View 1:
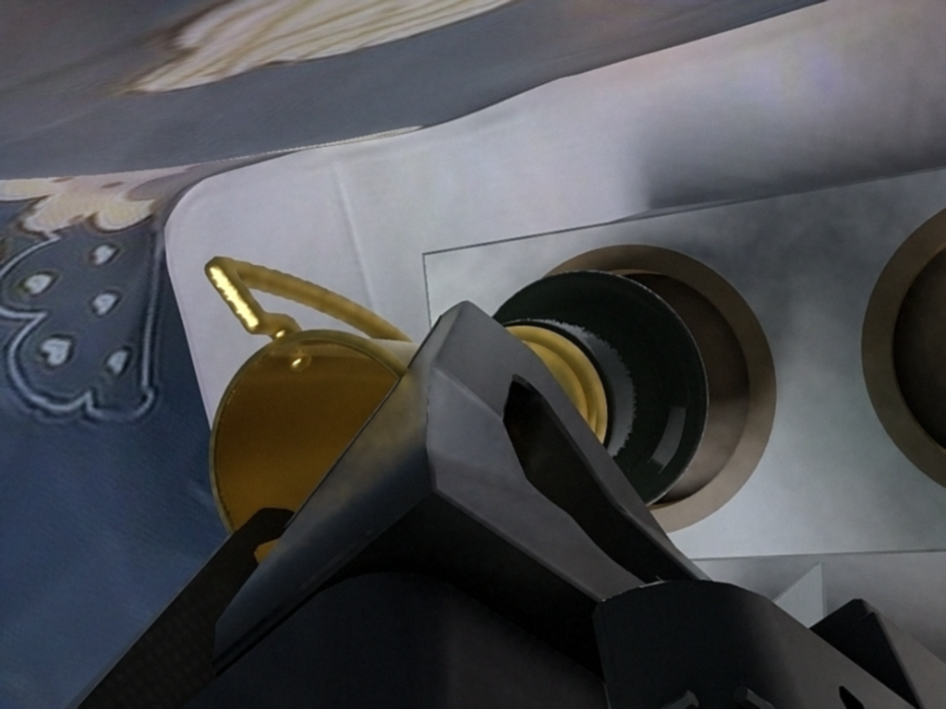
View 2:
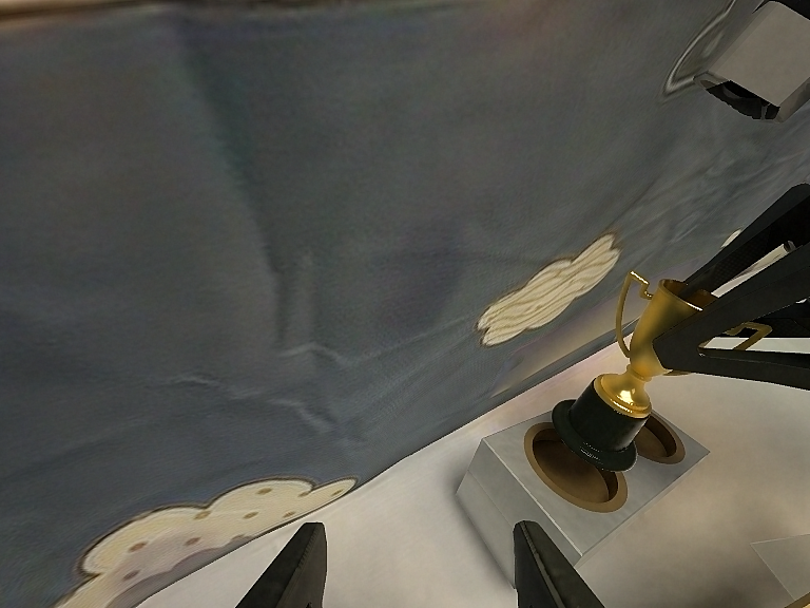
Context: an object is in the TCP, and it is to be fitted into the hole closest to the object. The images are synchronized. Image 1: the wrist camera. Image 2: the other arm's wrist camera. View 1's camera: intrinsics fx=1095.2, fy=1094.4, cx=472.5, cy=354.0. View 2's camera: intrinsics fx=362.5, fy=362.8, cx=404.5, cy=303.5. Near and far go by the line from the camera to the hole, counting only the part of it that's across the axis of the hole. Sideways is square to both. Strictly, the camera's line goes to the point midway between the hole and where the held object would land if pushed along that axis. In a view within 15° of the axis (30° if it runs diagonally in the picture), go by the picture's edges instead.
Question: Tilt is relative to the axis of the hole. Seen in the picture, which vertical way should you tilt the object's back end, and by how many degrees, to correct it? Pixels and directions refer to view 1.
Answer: Up, 3°

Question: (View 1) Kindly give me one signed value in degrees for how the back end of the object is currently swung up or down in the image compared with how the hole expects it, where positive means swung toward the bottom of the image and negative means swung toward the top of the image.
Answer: +3°

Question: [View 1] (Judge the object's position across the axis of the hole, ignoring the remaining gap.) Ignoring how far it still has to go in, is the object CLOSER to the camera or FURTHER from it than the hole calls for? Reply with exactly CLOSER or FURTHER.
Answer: FURTHER

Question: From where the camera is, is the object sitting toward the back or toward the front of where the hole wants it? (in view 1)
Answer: back

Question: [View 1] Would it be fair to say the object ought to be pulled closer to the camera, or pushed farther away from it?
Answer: pulled
